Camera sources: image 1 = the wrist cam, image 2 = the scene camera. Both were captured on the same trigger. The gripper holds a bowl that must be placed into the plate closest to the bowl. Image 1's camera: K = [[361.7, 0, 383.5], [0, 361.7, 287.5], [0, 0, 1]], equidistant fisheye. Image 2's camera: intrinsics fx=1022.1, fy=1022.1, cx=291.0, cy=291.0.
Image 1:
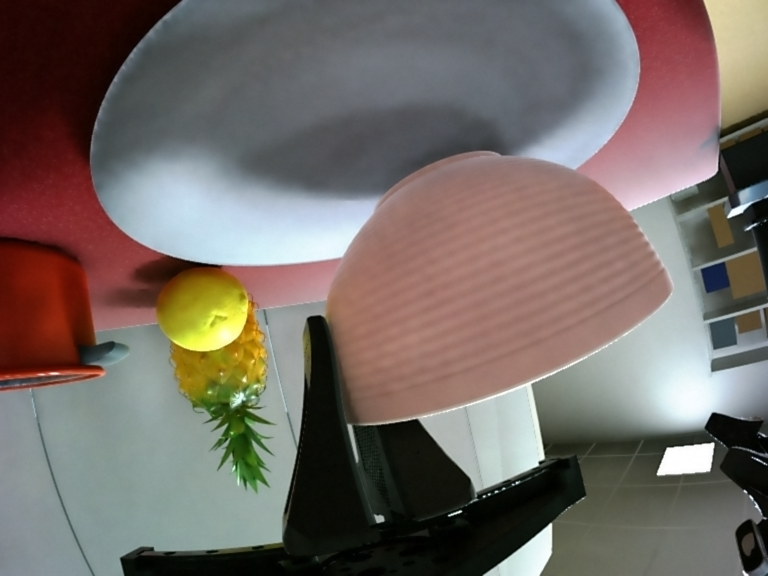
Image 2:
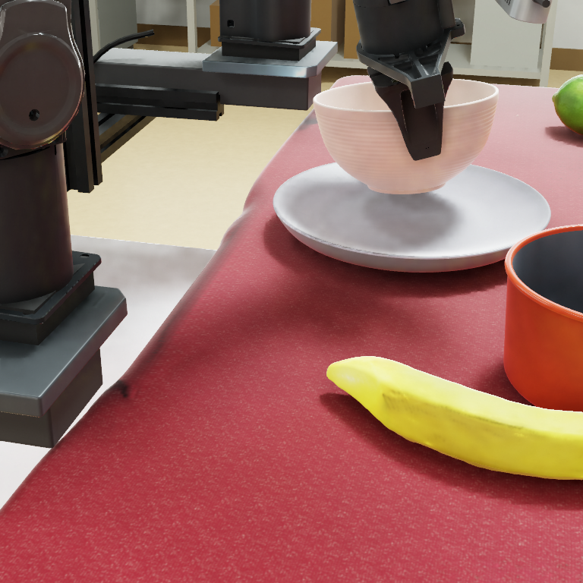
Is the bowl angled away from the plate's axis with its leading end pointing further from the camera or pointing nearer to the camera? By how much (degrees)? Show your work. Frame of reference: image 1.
If it were straight, the bowl would be seen about 70° from end-on
It's seen about 70° from end-on
Its tail end leans 70 - 70 = 0°
So: 0°
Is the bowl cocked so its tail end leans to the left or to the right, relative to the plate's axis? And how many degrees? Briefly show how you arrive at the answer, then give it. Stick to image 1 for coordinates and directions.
Leading end at (440, 190)
50 mm back along its center line: (486, 293)
If it were straight, that would be at (471, 299)
The difference has a component of 16.4 px to the right
At about 2.34 px/mm, that's 16.4 / 2.34 = 7.0 mm
Its tail end leans asin(7.0 / 50) = 8° that way, so its leading end points to the left
So: 8° right
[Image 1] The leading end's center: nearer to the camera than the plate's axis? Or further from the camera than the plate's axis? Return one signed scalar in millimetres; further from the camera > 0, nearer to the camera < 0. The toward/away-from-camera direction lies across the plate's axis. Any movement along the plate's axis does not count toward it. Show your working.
Image 1: leading end at (440, 190), plate at (384, 184)
Image 2: leading end at (406, 184), plate at (410, 201)
Let g be the gap along the axis, d the offset away from image 1's camera, and s the offset to the right in image 1
s ≈ 22.1 mm
In image 1 it looks 8.9 mm out along the axis: 0.92 g + 0.4 d - 0.03 s = 8.9
In image 2 it looks -3.5 mm across the axis (right is positive): 0.76 d - 0.66 s = -3.5
Solving: g = 4.1 mm, d = 14.6 mm
So: 14.6
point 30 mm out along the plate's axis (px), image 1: (402, 251)
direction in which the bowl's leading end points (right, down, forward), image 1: [-0.36, -0.92, 0.17]
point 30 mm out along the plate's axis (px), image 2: (412, 165)
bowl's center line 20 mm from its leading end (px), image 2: (405, 160)
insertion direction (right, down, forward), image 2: [-0.01, 0.90, 0.44]
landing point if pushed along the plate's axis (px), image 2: (406, 189)
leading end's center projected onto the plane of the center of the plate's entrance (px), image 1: (437, 182)
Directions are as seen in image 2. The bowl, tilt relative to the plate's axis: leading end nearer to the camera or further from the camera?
nearer
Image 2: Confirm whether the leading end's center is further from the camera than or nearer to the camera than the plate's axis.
further
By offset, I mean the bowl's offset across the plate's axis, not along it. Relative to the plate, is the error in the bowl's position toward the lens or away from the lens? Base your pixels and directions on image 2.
Away from the lens
